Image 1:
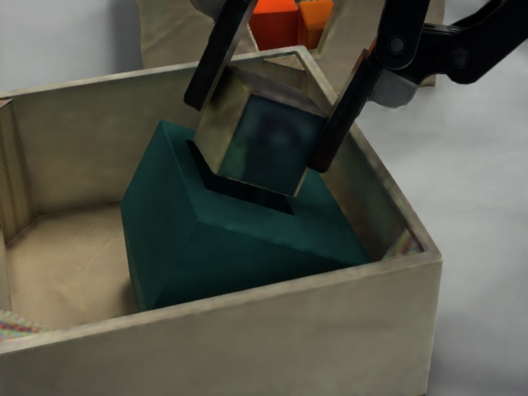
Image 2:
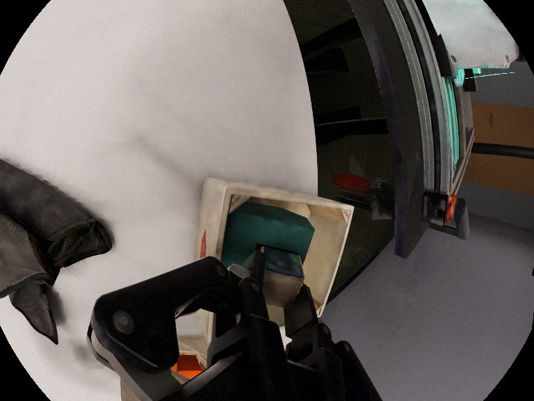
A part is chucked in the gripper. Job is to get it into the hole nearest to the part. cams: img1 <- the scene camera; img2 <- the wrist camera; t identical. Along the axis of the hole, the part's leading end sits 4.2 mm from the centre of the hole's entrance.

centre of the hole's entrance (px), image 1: (239, 176)
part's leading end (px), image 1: (242, 168)
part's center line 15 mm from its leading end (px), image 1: (260, 126)
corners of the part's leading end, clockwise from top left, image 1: (191, 140), (269, 164), (296, 199), (212, 174)
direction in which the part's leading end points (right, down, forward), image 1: [-0.39, 0.88, 0.29]
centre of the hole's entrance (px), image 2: (272, 266)
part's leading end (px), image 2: (275, 266)
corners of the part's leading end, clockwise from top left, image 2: (262, 245), (300, 255), (287, 284), (251, 276)
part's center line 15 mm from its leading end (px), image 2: (275, 278)
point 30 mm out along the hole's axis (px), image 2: (272, 288)
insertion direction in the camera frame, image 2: [0.01, -0.18, 0.98]
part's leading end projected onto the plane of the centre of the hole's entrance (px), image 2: (275, 263)
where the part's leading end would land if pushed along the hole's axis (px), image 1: (237, 179)
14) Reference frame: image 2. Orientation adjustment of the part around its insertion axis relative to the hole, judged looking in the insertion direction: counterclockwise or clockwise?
counterclockwise
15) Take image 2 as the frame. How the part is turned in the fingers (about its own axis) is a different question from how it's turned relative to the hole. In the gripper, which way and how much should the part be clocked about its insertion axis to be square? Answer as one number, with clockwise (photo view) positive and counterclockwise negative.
24.5°
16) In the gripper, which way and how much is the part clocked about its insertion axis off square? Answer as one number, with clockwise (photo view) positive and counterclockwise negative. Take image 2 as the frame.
-24.5°
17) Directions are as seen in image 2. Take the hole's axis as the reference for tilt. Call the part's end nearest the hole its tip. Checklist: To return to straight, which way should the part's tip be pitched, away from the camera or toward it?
The tip should be pitched 7.4° away from the camera.
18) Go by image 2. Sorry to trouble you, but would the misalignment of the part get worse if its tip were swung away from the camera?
No
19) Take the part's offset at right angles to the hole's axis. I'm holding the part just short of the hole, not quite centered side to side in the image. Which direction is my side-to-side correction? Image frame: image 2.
Leftward.
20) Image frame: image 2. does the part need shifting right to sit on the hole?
no
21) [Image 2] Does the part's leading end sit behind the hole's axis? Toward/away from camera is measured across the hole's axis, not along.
no
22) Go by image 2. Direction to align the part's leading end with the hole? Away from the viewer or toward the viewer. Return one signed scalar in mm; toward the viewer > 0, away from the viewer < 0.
-2
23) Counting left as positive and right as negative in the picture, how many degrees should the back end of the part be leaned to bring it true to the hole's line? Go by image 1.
-4.7°
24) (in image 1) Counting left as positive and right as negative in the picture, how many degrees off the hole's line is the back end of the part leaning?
4.7°
